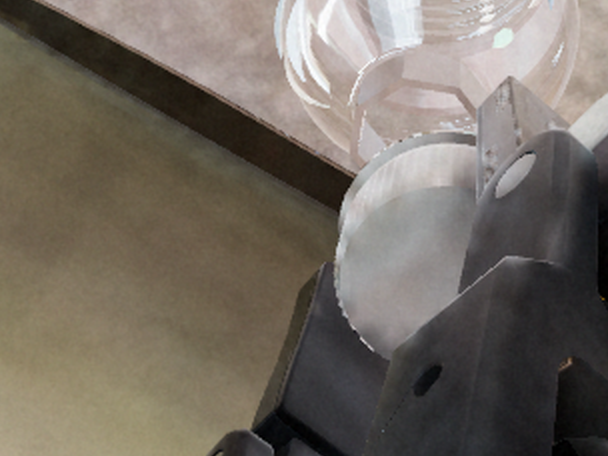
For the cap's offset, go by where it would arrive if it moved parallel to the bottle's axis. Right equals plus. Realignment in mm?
-5 mm
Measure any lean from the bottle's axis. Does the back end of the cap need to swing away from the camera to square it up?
Yes
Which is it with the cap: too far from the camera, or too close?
Too close to the camera, 4 mm.
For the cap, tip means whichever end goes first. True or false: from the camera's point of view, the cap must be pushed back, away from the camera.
True
